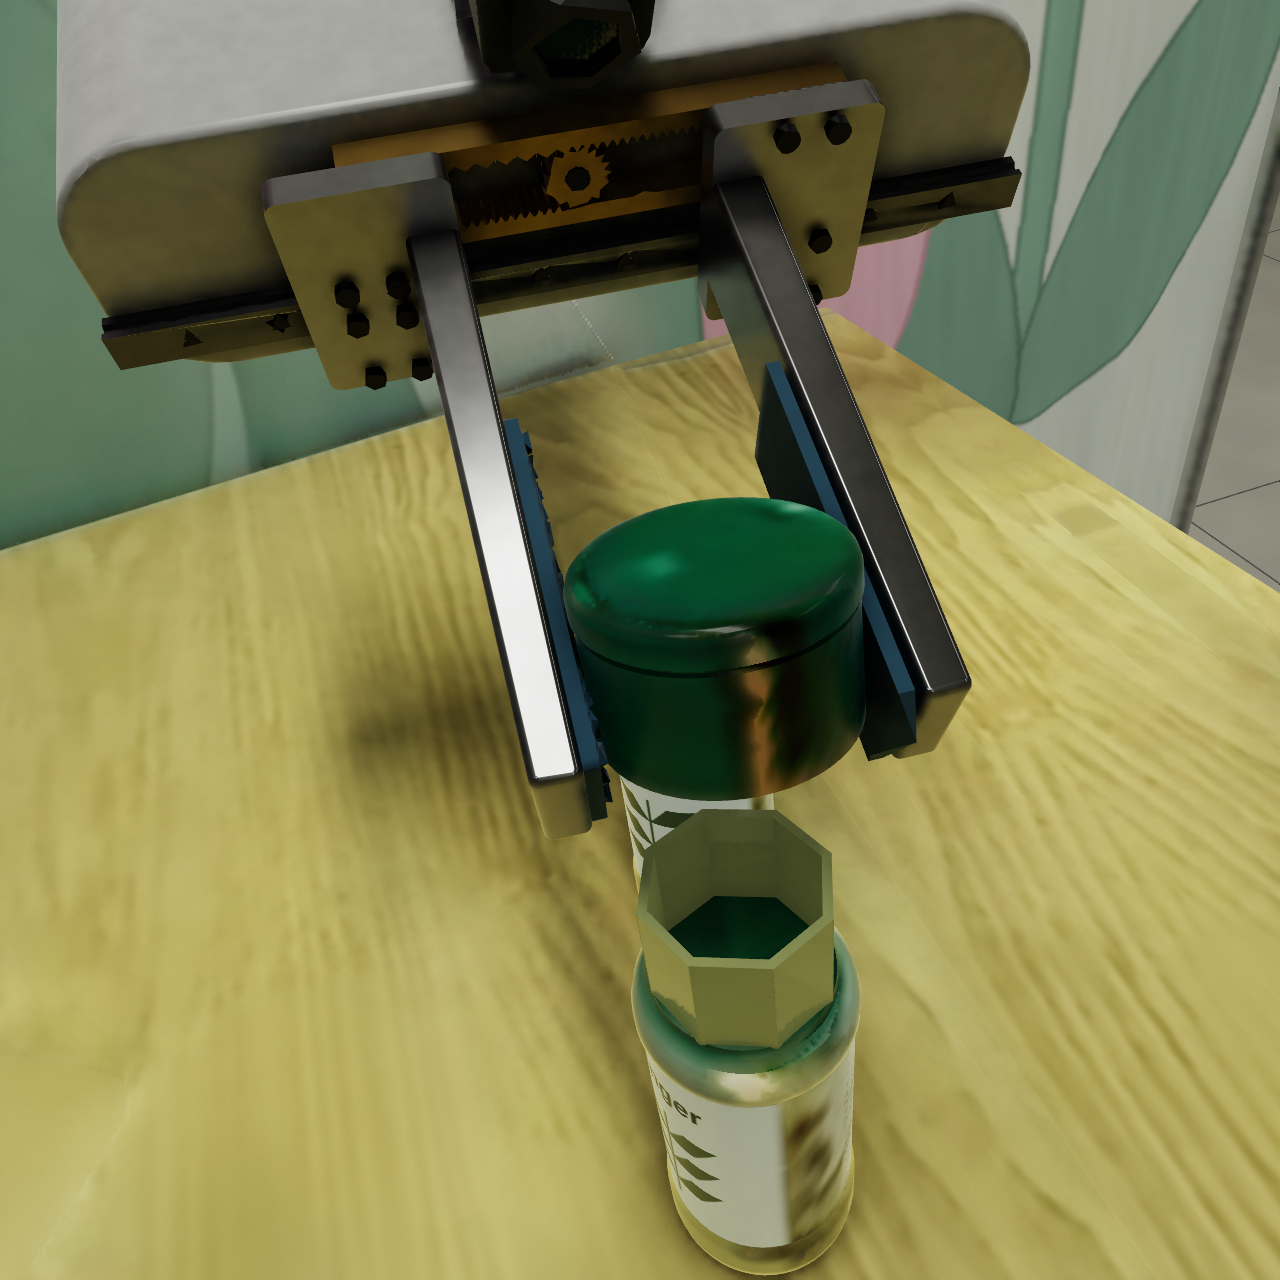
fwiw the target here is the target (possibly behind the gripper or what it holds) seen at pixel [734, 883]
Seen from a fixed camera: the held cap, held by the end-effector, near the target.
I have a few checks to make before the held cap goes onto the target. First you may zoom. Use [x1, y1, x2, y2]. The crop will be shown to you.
[370, 460, 950, 1040]
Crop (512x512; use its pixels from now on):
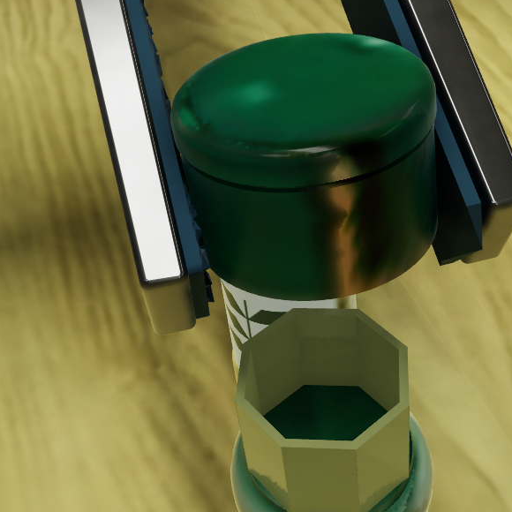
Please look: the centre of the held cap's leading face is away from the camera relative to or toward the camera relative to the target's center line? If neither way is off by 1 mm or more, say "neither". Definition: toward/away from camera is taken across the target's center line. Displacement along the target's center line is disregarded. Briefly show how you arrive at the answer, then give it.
Lower end at (316, 225), target at (321, 374)
Gap along the axis ≈ 27.1 mm
Pushed straight on, it lands at (325, 344)
Its miss has a component of 29.0 px away from the camera
Scale that way ≈ 5.03 px/mm
Offset = 29.0 / 5.03 = 5.8 mm
Answer: away
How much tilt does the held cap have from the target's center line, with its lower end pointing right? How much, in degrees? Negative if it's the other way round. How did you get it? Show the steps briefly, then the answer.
Lower end at (316, 225)
20 mm back along its center line: (301, 104)
If it were straight, that would be at (307, 116)
The difference has a component of 4.9 px left
At about 7.57 px/mm, that's 4.9 / 7.57 = 0.6 mm
Its top leans asin(0.6 / 20) = 2° that way, so its lower end points right
Answer: 2
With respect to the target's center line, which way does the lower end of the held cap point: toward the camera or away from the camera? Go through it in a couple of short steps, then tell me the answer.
Lower end at (316, 225)
20 mm back along its center line: (301, 104)
If it were straight, that would be at (307, 116)
The difference has a component of 13.7 px away from the camera
At about 4.55 px/mm, that's 13.7 / 4.55 = 3.0 mm
Its top leans asin(3.0 / 20) = 9° that way, so its lower end points toward the camera
Answer: toward
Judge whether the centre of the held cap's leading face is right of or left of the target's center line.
right
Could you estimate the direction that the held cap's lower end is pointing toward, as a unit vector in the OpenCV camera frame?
[0.14, 0.85, 0.51]
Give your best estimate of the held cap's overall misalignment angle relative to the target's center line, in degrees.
9°
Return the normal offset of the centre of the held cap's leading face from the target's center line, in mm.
5.9 mm
